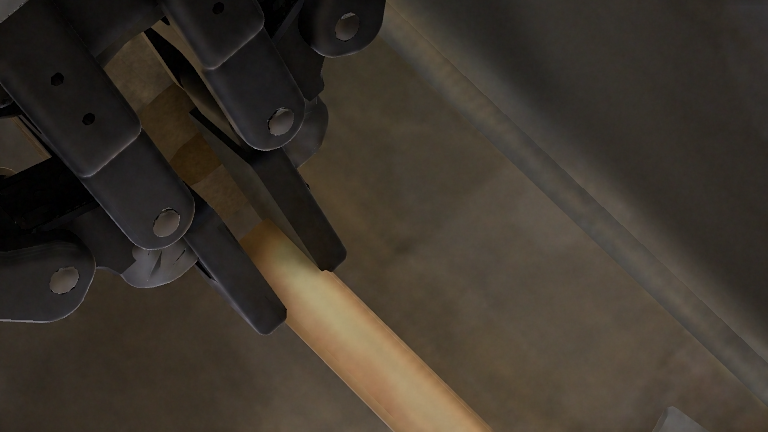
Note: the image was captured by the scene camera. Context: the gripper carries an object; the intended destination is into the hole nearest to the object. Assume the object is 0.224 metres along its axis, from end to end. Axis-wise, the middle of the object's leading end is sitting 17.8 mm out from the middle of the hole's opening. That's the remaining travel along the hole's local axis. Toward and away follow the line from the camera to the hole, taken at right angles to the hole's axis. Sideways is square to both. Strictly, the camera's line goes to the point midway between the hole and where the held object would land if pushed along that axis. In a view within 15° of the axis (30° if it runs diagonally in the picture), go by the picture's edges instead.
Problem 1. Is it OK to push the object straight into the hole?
Not yet. Swing the object's rear end 15° closer to the camera, pivoting on its leading end. Shift the object 5.1 mm up in the image and 6.8 mm closer to the camera. Then push it straight in.

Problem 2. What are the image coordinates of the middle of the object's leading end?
(251, 240)

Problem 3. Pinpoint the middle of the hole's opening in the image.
(202, 155)

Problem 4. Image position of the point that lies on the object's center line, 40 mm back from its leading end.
(393, 388)

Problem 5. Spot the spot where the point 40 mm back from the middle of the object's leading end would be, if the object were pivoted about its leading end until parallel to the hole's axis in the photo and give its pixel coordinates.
(384, 370)

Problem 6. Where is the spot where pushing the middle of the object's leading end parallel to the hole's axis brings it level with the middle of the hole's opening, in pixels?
(199, 188)
